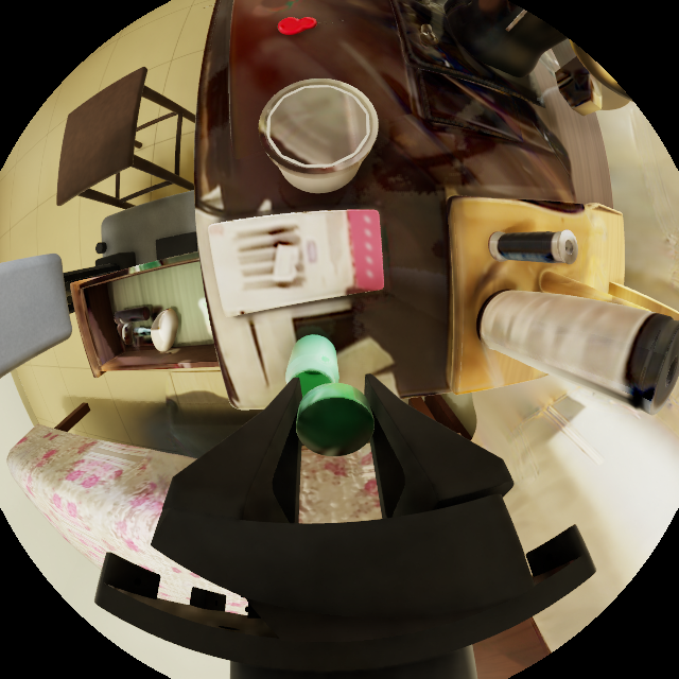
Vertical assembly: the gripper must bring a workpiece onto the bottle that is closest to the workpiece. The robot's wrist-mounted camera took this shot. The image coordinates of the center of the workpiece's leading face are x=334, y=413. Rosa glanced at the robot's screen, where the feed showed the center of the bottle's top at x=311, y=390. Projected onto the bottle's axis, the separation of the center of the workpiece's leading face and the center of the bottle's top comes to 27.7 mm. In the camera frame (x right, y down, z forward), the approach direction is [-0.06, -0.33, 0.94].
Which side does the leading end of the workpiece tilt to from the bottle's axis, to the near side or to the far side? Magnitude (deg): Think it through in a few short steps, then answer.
If it were straight, the workpiece would be seen about 36° from end-on
It's seen about 36° from end-on
Its rear end leans 36 - 36 = 0°
Answer: 0°
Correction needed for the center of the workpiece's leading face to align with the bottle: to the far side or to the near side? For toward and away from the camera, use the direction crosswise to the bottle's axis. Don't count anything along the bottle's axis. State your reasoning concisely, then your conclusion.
Leading end at x=334, y=413, bottle at x=311, y=390
Gap along the axis ≈ 27.7 mm
Pushed straight on, it lands at x=331, y=381
Its miss has a component of 9.4 px to the near side
Scale that way ≈ 1.72 px/mm
Offset = 9.4 / 1.72 = 5.5 mm
Answer: Far side
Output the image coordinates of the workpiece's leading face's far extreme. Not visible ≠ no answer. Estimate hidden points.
x=333, y=439
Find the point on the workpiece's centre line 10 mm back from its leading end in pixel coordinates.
x=335, y=428
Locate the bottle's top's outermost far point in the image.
x=311, y=410
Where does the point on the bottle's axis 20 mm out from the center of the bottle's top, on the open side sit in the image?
x=309, y=413
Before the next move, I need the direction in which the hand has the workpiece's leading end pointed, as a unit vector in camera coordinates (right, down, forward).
[-0.06, -0.34, 0.94]
